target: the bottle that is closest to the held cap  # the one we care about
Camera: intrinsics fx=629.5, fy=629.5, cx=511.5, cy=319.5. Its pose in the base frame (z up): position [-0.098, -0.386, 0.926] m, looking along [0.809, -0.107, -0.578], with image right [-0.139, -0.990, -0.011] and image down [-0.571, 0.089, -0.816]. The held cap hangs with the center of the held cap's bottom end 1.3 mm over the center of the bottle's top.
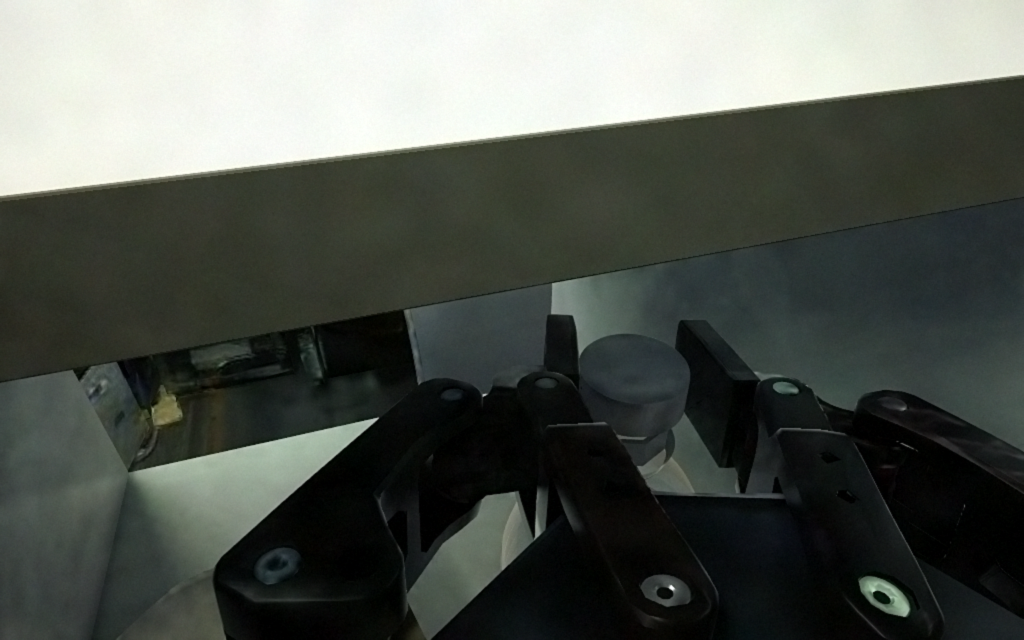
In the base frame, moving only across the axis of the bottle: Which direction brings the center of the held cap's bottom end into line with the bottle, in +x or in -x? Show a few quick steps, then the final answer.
Move right ≈ -0.7 mm, along [-0.36, -0.93, 0.00]
Move away from the camera ≈ -4.1 mm, along [0.93, -0.36, 0.00]
x: -0.7 × -0.36 + -4.1 × 0.93 = -3.6 mm
=> -x
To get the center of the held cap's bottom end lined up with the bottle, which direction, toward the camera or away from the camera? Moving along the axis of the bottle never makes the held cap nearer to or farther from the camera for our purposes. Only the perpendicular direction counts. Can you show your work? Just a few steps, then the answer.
Leading end at (629, 399), bottle at (624, 413)
Gap along the axis ≈ 1.3 mm
Pushed straight on, it lands at (628, 402)
Its miss has a component of 10.9 px away from the camera
Scale that way ≈ 2.65 px/mm
Offset = 10.9 / 2.65 = 4.1 mm
=> Toward
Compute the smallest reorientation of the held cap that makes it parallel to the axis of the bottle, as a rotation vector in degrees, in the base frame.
[0, 0, 0]
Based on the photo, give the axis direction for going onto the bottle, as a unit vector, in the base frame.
[0.00, 0.00, -1.00]
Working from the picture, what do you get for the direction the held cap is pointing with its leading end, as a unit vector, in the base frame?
[0.00, 0.01, -1.00]
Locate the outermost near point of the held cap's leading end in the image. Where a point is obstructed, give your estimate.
(624, 437)
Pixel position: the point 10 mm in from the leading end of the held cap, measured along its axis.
(633, 369)
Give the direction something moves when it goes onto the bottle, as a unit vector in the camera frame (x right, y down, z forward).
[0.01, 0.82, 0.58]
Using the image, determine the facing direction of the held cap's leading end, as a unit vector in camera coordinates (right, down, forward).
[0.01, 0.82, 0.58]
